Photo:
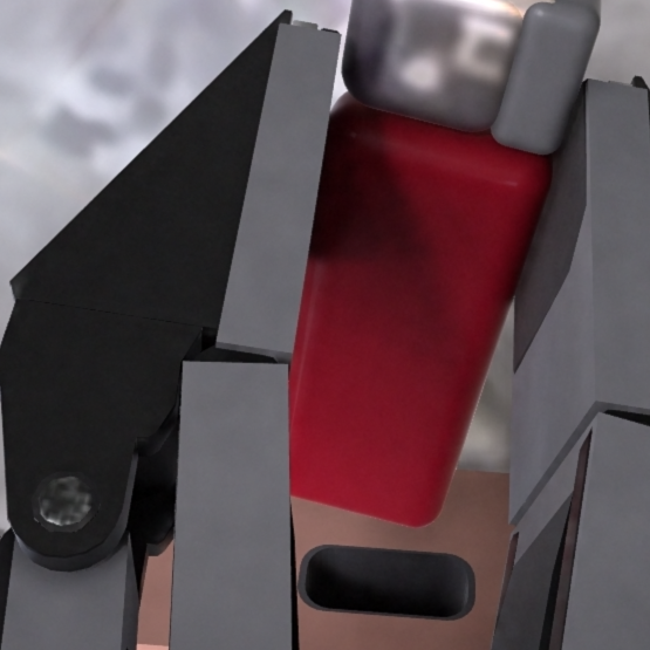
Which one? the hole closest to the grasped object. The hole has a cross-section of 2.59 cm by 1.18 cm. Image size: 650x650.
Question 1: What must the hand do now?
Tilt the grasped object's tail end 8° to the left, pivoting on its leading end. Turn it 7° anticlockwise, as seen from its tail end. Shift the grasped object 5.8 mm to the right and 1.4 mm further from the camera. Then slide it straight in.

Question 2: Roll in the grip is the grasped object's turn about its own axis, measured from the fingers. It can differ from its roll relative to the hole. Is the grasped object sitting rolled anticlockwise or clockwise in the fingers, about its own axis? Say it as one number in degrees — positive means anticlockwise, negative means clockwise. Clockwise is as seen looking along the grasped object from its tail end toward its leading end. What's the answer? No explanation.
-8

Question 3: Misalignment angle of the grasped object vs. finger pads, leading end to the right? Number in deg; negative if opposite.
0
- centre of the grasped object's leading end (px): (354, 494)
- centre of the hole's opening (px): (386, 581)
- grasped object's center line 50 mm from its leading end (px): (426, 211)
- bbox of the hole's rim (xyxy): [305, 547, 468, 617]
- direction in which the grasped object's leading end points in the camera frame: [-0.17, 0.73, 0.66]
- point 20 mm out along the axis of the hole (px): (393, 500)
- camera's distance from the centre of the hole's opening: 17.2 cm
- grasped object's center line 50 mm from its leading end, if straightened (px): (367, 205)
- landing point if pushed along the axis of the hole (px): (350, 586)
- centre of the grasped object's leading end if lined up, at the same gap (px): (394, 489)
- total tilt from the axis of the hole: 8°
